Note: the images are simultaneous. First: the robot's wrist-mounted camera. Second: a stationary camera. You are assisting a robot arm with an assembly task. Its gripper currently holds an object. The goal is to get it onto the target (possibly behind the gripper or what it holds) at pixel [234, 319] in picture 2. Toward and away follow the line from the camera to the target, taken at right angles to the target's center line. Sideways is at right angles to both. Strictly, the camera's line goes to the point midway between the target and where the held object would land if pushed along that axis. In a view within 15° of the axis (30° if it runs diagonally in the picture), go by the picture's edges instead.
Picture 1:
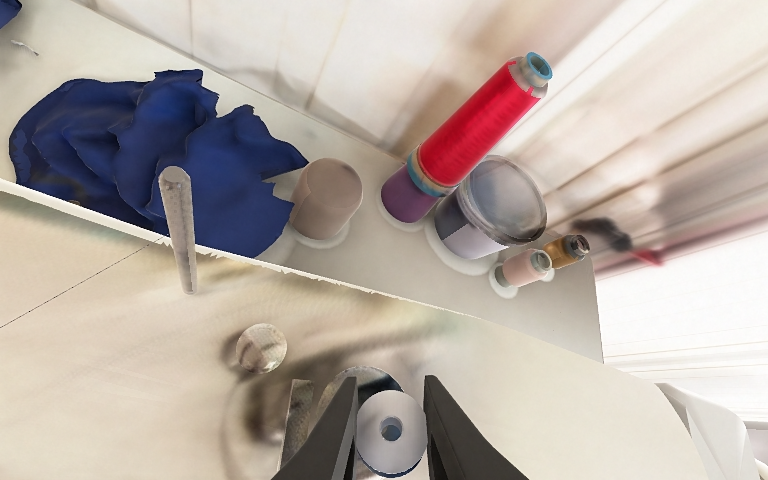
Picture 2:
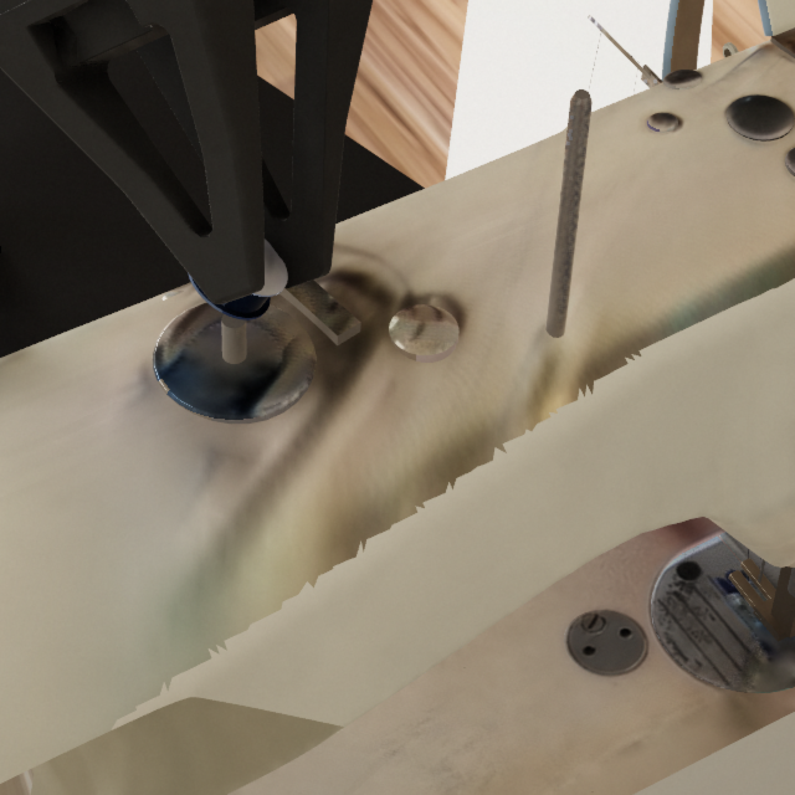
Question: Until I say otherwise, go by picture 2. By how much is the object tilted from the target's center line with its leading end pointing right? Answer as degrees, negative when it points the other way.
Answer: -29.9
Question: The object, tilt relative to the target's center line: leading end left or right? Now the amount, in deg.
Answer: left, 29.9°
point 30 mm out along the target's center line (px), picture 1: [428, 432]
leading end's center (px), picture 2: [228, 284]
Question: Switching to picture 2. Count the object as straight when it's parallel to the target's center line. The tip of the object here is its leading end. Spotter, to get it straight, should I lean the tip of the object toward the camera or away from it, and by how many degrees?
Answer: Away from the camera, 2.9°
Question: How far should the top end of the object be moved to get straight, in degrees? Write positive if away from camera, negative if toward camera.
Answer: -2.9°
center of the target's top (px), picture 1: [379, 424]
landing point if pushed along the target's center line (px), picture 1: [378, 433]
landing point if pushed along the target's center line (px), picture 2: [228, 312]
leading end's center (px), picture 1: [390, 436]
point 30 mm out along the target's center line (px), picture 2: [232, 225]
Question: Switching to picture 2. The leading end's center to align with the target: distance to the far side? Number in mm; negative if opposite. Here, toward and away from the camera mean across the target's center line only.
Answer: -2.2
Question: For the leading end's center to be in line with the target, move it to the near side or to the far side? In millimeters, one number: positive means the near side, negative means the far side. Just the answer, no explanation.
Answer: 2.2
